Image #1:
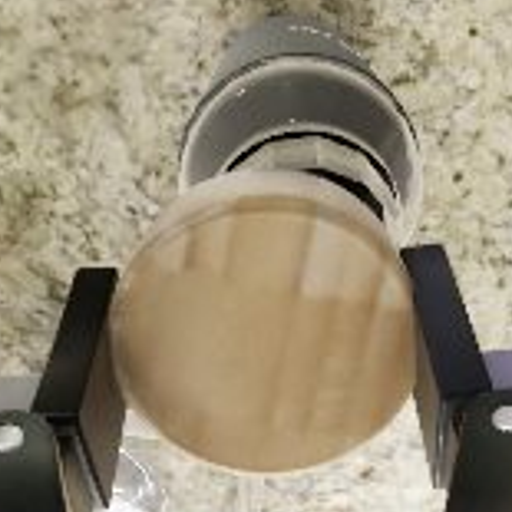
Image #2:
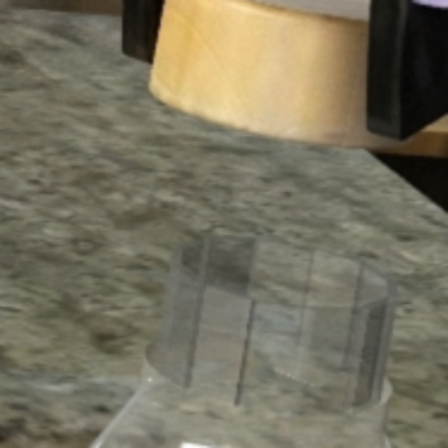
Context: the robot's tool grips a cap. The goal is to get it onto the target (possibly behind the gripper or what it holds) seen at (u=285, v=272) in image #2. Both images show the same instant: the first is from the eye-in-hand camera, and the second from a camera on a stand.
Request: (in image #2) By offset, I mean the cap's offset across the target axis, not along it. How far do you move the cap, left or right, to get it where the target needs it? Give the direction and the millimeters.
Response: 5 mm right
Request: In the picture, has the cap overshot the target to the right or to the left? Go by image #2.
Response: It has overshot to the left.
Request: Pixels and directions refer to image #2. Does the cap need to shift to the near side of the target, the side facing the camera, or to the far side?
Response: near
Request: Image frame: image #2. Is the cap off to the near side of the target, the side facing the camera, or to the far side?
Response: far
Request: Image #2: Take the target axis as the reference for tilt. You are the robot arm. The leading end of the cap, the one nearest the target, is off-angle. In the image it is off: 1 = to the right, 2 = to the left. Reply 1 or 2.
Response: 2
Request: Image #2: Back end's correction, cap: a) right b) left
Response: b
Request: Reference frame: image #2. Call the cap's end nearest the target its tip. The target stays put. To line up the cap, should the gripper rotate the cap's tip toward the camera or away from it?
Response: Rotate the tip 3° away from the camera.
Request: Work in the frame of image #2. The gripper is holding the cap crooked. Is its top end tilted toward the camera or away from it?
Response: away
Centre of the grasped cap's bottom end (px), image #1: (267, 298)
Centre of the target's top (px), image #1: (308, 254)
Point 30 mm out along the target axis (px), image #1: (314, 314)
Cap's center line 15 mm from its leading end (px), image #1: (266, 331)
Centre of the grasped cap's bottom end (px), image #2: (281, 114)
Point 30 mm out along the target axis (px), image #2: (311, 115)
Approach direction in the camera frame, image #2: [-0.17, 0.95, 0.28]
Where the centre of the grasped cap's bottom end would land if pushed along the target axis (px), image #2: (257, 257)
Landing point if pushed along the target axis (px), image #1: (269, 245)
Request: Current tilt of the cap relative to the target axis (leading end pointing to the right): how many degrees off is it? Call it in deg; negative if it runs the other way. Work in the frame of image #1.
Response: 0
